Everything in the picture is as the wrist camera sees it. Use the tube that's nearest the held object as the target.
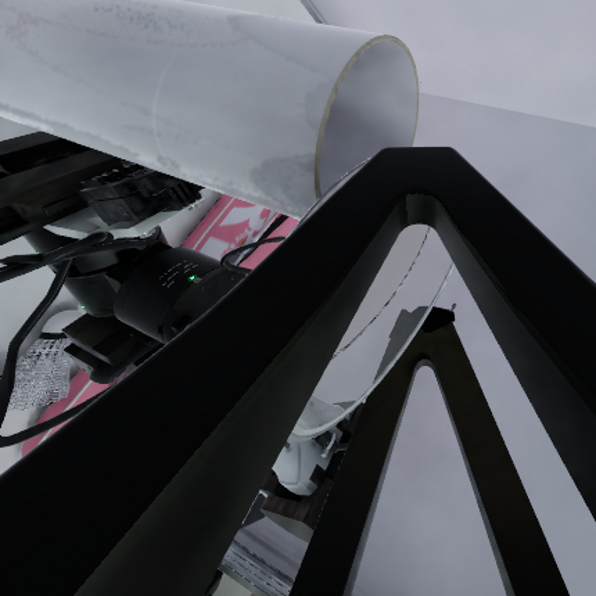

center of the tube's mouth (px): (382, 138)
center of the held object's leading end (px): (371, 254)
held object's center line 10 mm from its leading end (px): (400, 275)
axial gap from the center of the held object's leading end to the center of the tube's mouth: 13.3 mm
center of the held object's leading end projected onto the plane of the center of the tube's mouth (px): (328, 239)
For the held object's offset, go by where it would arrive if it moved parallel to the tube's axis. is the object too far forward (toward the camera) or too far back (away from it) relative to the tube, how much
too far forward, 11.6 mm
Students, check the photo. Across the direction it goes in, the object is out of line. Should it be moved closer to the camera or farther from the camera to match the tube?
Farther
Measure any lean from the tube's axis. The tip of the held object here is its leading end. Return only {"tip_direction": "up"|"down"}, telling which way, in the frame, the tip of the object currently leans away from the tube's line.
{"tip_direction": "up"}
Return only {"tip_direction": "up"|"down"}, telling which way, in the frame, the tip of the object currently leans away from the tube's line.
{"tip_direction": "up"}
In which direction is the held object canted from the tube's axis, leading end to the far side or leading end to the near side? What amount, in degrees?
far side, 10.6 degrees
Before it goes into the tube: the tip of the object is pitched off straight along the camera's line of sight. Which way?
Away from the lens
